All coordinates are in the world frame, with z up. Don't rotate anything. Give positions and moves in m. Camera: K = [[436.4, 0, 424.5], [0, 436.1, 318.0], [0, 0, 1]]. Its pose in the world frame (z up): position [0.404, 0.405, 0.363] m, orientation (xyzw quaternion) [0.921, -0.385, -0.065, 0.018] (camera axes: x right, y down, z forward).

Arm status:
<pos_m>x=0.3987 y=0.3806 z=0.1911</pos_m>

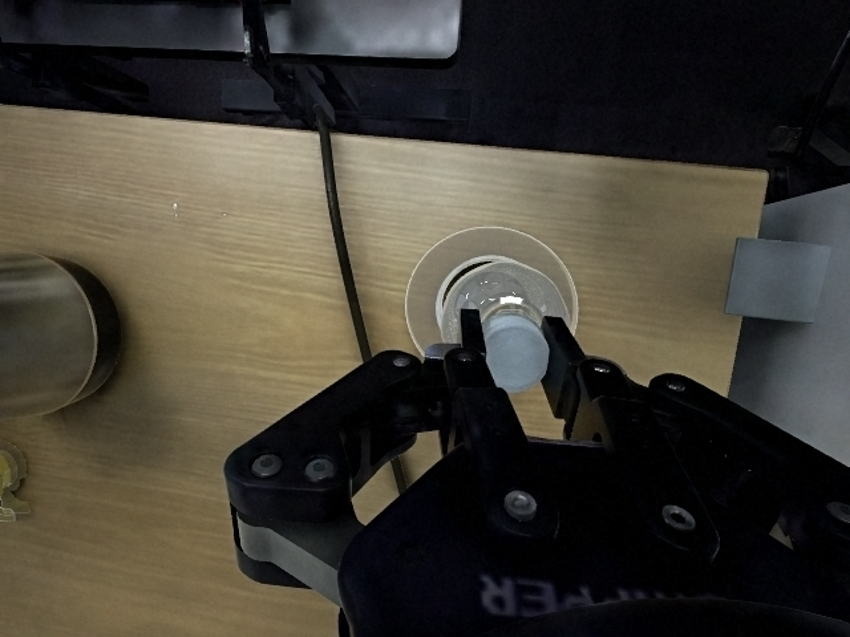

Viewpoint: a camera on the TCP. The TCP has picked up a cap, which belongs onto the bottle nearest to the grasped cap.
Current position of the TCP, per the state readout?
x=0.3987 y=0.3806 z=0.1911
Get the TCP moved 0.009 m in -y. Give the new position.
x=0.3987 y=0.3716 z=0.1911
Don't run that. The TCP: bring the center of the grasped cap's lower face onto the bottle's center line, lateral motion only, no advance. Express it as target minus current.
x=0.0044 y=0.0012 z=0.0000
